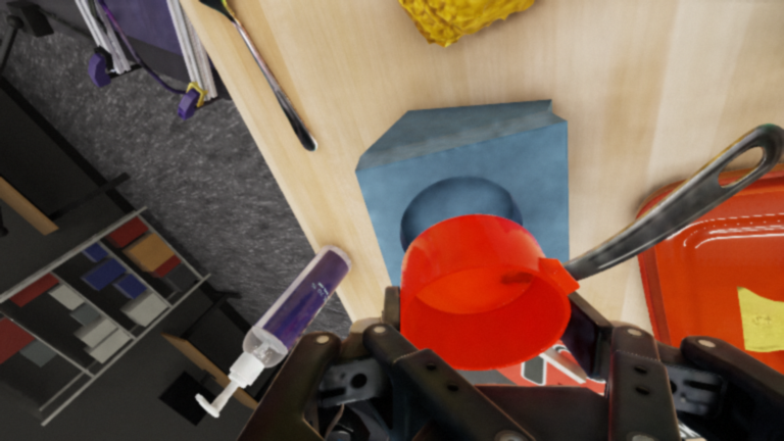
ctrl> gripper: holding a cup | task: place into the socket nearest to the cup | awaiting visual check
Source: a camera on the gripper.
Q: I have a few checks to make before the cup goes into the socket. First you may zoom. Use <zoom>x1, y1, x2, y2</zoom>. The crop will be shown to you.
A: <zoom>330, 120, 580, 370</zoom>
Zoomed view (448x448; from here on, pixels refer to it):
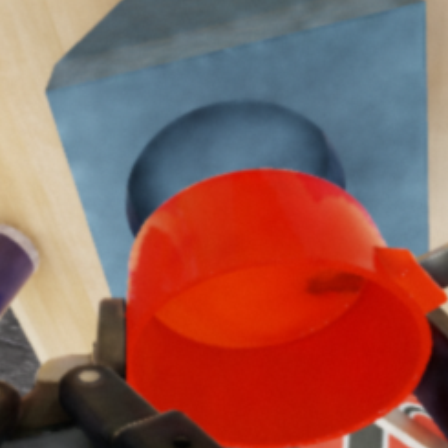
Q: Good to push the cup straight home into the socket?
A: No. Swing the cup's rear end 3° right and 7° towards the camera, pivoting on its leading end. Then slide it straight in.
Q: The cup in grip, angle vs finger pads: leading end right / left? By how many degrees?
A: 0°
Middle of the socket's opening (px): x=234, y=202
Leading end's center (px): x=250, y=265
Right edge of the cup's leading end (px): x=377, y=239
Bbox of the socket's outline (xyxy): [125, 100, 345, 289]
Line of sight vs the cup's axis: 45°
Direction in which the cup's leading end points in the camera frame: [0.04, -0.59, 0.81]
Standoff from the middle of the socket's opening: 36.9 mm
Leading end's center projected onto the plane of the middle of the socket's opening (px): x=232, y=200
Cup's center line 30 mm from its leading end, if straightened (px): x=271, y=338
